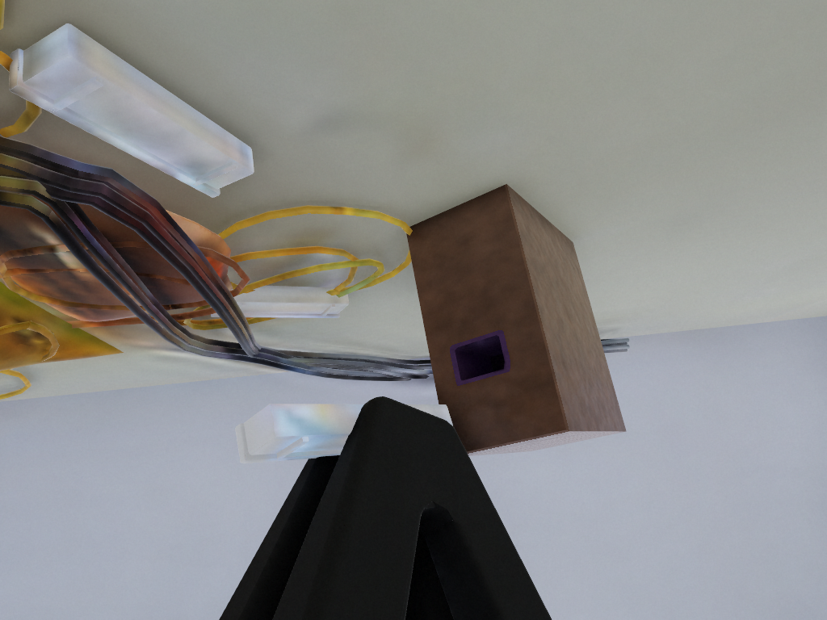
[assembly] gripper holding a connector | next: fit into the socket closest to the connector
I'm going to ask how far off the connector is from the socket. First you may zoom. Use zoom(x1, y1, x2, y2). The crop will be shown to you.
zoom(190, 300, 510, 620)
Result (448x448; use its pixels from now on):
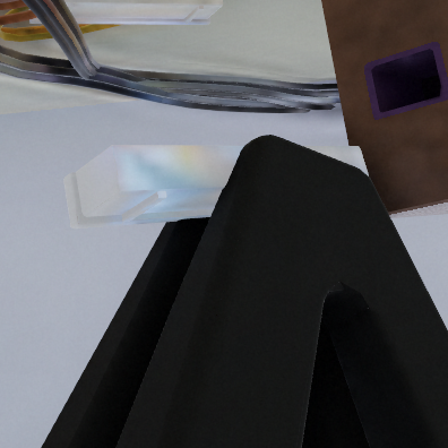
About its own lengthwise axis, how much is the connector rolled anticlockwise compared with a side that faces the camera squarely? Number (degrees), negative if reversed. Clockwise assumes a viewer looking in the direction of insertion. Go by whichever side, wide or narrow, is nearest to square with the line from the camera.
19
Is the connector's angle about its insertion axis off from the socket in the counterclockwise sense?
Yes.
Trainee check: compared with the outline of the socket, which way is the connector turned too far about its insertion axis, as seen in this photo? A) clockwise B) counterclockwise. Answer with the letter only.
B
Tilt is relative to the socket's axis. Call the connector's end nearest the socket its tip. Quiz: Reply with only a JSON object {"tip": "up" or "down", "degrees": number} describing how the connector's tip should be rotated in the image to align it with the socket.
{"tip": "down", "degrees": 4}
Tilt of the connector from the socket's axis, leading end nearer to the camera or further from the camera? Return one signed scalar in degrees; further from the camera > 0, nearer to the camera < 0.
-13
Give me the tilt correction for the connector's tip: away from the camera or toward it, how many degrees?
Away from the camera, 13°
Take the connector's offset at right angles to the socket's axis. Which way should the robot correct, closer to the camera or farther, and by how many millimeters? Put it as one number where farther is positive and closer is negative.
-0.8 mm
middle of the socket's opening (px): (405, 80)
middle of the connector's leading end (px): (346, 178)
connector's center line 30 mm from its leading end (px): (106, 186)
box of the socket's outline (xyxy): [370, 47, 443, 113]
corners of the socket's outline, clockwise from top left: (370, 67), (432, 47), (443, 95), (380, 113)
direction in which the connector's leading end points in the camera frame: [0.71, 0.11, 0.70]
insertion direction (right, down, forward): [0.52, 0.17, 0.83]
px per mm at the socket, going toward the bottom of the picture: 8.2
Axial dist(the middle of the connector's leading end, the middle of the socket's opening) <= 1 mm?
no
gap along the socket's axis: 10.5 mm
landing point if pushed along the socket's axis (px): (389, 178)
